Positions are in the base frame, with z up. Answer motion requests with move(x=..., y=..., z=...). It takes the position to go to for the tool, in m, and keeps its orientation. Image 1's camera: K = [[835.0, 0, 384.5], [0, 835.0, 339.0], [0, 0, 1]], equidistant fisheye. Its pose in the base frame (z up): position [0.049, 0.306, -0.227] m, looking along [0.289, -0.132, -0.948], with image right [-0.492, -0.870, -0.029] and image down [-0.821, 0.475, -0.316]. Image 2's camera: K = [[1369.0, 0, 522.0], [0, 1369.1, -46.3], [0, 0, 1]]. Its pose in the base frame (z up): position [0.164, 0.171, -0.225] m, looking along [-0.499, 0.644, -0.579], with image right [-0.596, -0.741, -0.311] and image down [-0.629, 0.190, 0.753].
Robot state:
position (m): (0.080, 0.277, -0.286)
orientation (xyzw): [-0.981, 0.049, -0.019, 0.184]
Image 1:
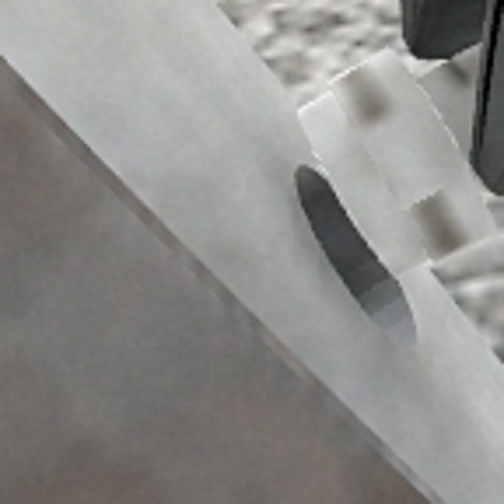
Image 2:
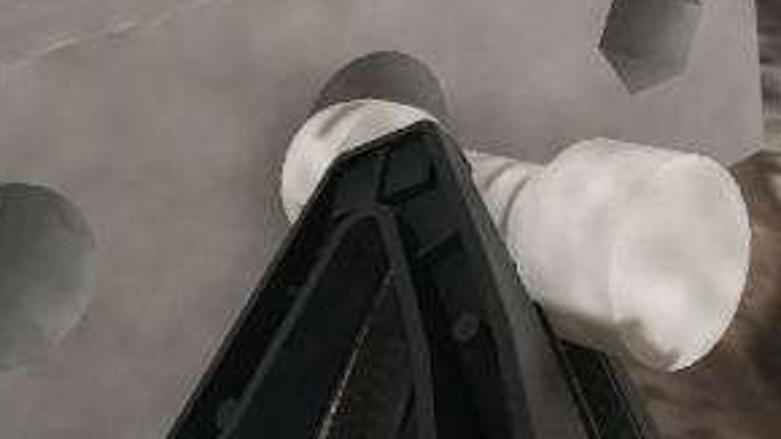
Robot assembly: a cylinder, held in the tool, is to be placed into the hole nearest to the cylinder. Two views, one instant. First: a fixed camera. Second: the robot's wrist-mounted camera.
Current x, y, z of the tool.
(0.080, 0.277, -0.286)
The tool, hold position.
move(x=0.080, y=0.277, z=-0.286)
